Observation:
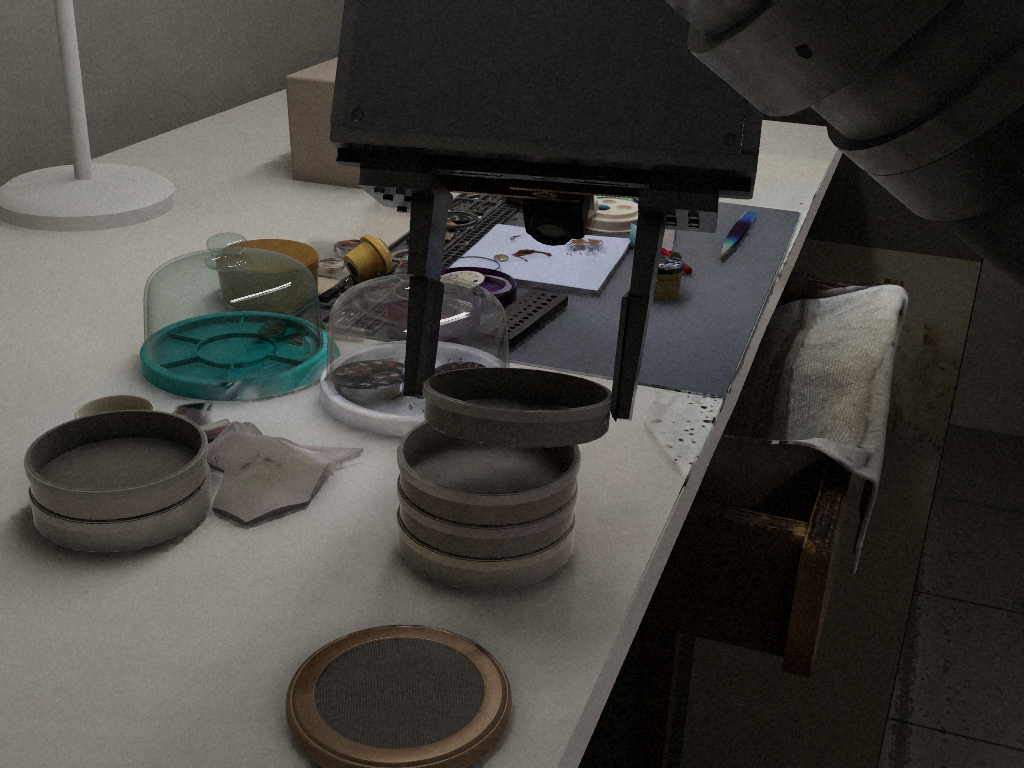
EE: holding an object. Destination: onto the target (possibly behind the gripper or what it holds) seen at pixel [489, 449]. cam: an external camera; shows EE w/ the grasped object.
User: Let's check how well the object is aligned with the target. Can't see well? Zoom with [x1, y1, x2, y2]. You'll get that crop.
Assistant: [300, 180, 790, 670]
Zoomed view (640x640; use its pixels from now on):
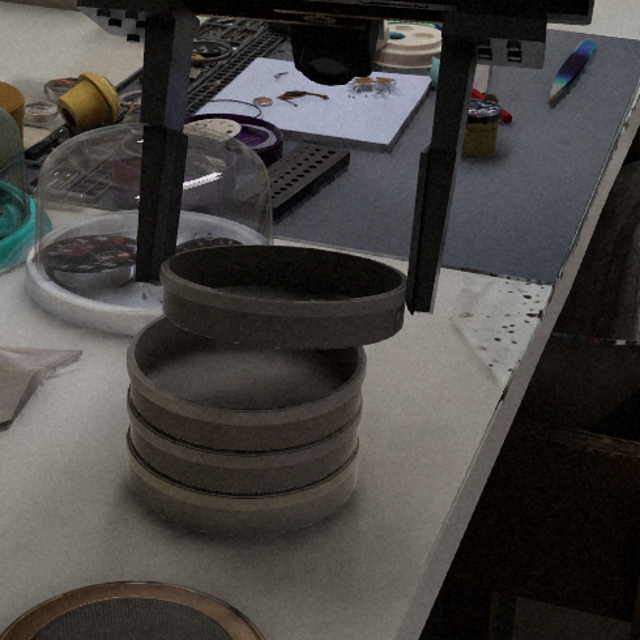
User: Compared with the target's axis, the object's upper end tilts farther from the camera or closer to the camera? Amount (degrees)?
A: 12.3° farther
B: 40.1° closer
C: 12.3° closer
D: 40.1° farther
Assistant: A
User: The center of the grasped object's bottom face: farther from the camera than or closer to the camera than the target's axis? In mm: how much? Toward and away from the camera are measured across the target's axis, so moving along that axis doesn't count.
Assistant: 9.7 mm closer
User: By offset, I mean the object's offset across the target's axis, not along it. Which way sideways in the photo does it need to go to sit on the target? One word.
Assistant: left
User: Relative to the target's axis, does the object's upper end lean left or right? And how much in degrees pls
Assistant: 1.7° right
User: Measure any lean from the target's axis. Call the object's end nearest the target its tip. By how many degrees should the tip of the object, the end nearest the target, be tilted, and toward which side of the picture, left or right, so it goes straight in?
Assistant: 1.7° to the right
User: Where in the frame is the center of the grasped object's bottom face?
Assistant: (282, 316)
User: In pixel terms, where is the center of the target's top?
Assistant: (247, 351)
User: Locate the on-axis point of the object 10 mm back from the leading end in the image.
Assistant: (285, 281)
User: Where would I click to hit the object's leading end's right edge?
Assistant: (403, 324)
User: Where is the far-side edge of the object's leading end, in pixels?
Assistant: (281, 288)
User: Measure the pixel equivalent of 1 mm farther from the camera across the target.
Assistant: 1.7
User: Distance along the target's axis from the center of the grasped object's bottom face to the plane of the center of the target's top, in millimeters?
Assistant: 16.5 mm
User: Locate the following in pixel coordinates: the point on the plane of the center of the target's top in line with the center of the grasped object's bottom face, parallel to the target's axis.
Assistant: (280, 369)
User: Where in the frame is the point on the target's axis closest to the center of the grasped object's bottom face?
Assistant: (248, 300)
